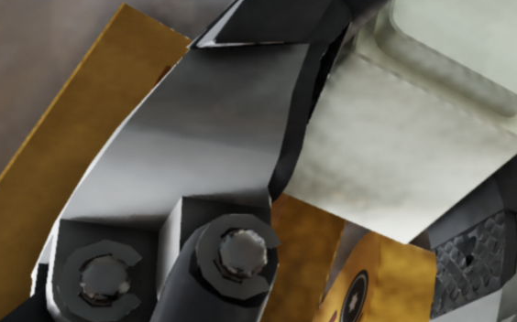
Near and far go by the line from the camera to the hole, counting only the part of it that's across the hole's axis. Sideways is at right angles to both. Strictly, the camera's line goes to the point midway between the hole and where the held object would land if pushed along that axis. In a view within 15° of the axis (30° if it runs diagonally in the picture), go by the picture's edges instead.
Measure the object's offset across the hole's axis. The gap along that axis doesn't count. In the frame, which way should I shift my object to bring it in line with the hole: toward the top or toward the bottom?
top
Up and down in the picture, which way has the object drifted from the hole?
Down
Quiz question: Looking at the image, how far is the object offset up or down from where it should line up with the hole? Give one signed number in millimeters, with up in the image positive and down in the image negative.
-16 mm
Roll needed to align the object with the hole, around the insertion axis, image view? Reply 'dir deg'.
cw 2.8
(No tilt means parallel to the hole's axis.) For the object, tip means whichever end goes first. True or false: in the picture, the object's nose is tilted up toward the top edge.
False
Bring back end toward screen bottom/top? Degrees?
Toward screen bottom, 4.8°
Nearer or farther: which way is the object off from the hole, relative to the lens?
Farther
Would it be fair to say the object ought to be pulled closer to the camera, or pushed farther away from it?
pulled
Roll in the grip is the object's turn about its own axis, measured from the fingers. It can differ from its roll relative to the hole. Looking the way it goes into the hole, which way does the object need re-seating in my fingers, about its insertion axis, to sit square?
Counterclockwise
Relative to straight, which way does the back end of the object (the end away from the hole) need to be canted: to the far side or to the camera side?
Camera side
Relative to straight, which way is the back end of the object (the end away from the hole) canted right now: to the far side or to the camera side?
Far side
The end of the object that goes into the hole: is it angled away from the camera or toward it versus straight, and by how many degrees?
Toward the camera, 6.2°
